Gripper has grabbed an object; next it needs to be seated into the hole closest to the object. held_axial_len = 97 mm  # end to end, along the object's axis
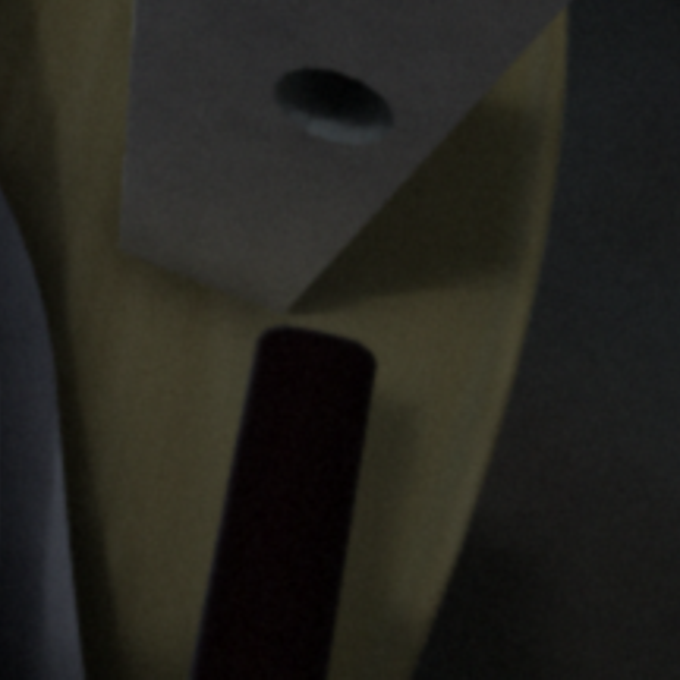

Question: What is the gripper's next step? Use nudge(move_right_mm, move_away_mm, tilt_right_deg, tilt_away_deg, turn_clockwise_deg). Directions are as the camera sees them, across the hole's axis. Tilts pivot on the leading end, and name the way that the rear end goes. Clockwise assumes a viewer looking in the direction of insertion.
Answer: nudge(-5.3, 4.4, -7, -12, 0)
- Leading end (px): (319, 333)
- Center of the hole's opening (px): (333, 108)
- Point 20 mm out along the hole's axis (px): (273, 284)
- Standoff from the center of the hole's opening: 0.0241 m
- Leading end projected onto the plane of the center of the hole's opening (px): (389, 103)
